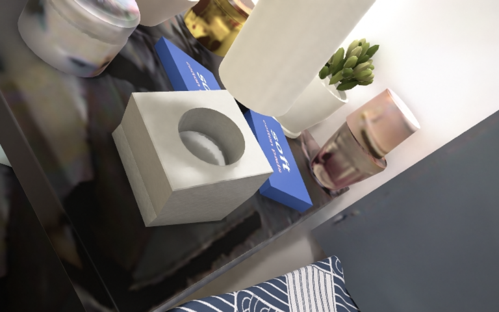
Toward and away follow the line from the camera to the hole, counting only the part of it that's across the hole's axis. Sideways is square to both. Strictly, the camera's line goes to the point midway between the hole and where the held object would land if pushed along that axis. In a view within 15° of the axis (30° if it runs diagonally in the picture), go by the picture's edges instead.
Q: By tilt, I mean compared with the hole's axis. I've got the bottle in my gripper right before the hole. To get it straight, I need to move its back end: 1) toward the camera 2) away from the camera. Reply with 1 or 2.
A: 1
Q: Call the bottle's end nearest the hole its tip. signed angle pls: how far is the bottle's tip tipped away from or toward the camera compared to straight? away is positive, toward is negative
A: -6.4°
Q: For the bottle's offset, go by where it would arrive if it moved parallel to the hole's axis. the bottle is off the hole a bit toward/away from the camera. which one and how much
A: toward, 1.9 mm
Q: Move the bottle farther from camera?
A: Yes
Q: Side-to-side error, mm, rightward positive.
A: 5.0 mm
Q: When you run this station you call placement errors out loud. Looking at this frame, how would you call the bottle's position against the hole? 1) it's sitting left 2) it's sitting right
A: 2
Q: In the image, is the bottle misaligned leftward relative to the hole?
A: No
